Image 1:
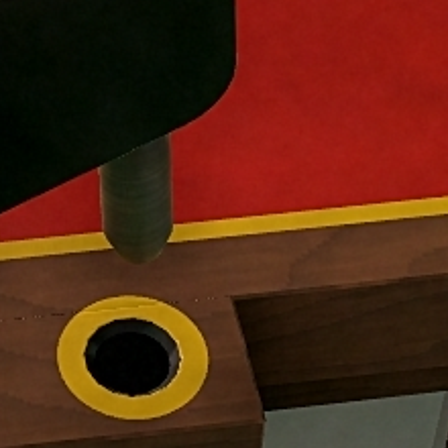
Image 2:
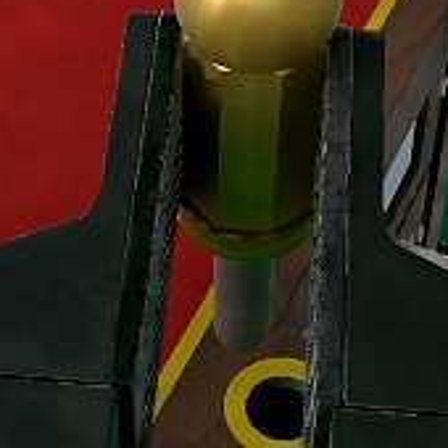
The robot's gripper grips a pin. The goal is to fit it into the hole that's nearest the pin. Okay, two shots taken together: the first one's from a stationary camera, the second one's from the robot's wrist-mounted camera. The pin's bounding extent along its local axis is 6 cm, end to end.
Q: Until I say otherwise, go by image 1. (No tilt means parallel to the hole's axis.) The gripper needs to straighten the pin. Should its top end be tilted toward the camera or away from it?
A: away
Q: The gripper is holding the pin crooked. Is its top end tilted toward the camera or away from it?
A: toward
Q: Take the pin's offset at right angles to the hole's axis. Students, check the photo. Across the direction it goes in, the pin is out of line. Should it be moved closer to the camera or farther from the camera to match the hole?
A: Closer
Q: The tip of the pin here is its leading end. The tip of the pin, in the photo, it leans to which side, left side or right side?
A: right
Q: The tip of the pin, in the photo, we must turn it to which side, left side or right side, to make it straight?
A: left
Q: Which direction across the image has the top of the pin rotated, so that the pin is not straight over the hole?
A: Left
